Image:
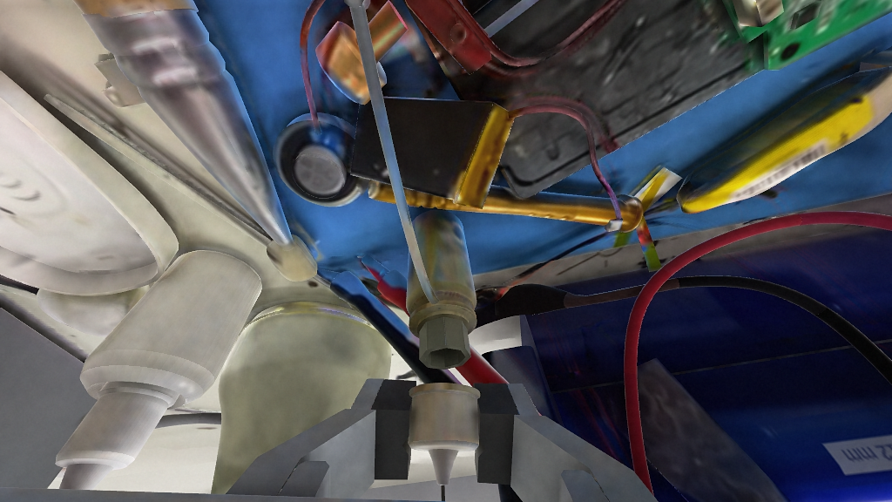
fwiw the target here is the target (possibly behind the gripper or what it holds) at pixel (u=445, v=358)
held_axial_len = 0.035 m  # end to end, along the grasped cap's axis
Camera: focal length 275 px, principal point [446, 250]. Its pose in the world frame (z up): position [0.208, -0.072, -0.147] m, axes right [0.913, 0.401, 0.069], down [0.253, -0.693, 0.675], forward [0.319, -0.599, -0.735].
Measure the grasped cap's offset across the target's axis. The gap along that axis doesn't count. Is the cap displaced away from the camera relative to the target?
Yes
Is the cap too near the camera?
No
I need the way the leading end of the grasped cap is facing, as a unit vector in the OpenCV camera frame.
[0.02, -0.75, 0.66]
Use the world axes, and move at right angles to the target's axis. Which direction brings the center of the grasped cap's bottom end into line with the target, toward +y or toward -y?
+y
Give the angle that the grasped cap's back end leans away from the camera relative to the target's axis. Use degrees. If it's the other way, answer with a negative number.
6.2
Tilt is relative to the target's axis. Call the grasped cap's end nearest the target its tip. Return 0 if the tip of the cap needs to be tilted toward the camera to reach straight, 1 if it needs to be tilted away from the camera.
1
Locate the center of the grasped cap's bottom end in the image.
[444, 393]
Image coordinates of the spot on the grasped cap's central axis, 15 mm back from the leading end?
[443, 461]
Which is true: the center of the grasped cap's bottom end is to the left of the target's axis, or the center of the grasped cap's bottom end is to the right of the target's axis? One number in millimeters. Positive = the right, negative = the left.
-0.9
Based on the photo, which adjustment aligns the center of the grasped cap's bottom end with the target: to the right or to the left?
right
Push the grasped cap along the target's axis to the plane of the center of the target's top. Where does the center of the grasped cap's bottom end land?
[443, 374]
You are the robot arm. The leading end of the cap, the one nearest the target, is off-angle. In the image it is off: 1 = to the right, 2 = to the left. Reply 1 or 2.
1
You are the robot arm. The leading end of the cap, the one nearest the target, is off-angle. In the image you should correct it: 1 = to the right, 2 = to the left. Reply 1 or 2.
2
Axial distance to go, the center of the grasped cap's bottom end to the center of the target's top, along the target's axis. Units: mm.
5.3 mm
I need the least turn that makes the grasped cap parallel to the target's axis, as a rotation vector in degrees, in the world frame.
[-8, 2, 0]
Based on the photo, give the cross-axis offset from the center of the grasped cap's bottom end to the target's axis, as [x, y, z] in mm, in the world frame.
[-3.4, 9.3, 0.0]
